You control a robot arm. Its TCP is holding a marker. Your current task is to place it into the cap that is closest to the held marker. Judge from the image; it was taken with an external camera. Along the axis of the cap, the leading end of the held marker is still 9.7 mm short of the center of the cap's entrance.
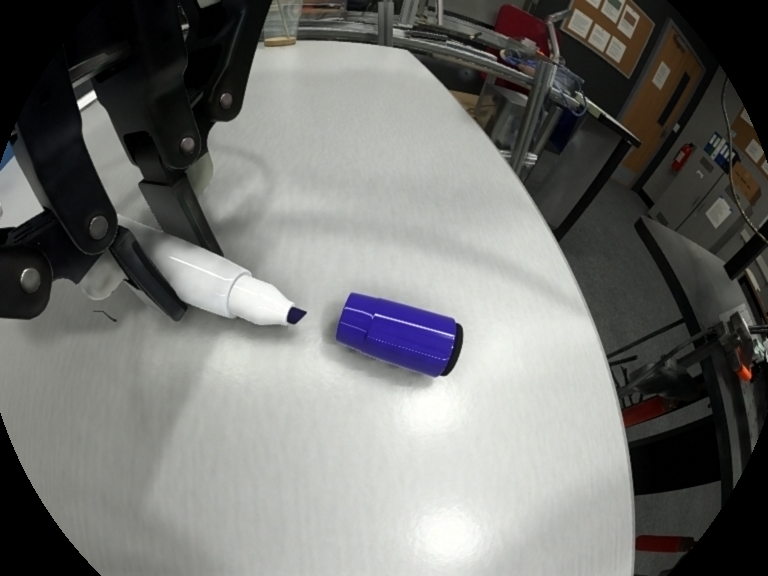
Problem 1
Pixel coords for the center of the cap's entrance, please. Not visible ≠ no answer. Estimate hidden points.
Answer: (343, 316)
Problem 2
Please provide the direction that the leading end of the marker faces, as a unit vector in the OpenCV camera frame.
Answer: [0.95, 0.32, 0.00]
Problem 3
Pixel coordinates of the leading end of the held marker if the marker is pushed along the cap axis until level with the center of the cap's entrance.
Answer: (338, 328)
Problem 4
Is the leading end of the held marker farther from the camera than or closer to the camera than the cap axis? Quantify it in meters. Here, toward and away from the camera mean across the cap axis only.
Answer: Unclear from this view: somewhere between 0.0090 m closer and 0.0020 m farther. A closer look or another angle would help.
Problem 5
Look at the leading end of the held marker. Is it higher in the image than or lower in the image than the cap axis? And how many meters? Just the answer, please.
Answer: 0.0035 m lower
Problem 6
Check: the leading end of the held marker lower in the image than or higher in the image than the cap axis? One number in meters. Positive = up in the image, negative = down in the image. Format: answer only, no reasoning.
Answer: -0.0035
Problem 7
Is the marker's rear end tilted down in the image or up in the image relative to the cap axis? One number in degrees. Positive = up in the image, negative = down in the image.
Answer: 0.6
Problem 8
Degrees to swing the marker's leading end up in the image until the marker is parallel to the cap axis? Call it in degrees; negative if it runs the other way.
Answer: 0.6
